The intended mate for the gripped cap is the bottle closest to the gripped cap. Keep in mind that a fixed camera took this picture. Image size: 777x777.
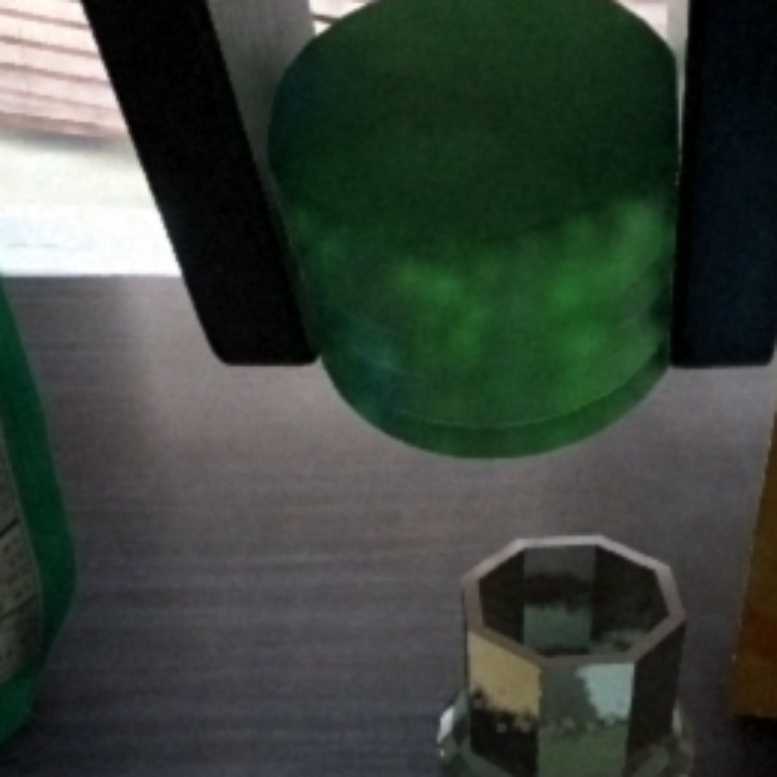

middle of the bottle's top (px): x=572, y=597
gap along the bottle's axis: 25.9 mm
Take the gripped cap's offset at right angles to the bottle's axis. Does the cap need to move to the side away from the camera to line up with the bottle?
Yes
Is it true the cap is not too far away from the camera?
Yes
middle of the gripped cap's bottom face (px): x=503, y=332
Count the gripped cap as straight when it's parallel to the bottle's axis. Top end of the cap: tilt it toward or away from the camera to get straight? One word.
away
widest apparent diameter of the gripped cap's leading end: 354 px
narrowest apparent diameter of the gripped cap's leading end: 263 px
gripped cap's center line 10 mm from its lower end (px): x=488, y=214
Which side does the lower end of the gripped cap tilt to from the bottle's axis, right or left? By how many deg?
5° right
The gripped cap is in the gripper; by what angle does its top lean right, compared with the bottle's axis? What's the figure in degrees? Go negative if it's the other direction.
-5
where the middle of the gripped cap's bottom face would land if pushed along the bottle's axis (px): x=504, y=620
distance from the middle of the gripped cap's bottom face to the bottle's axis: 7.0 mm
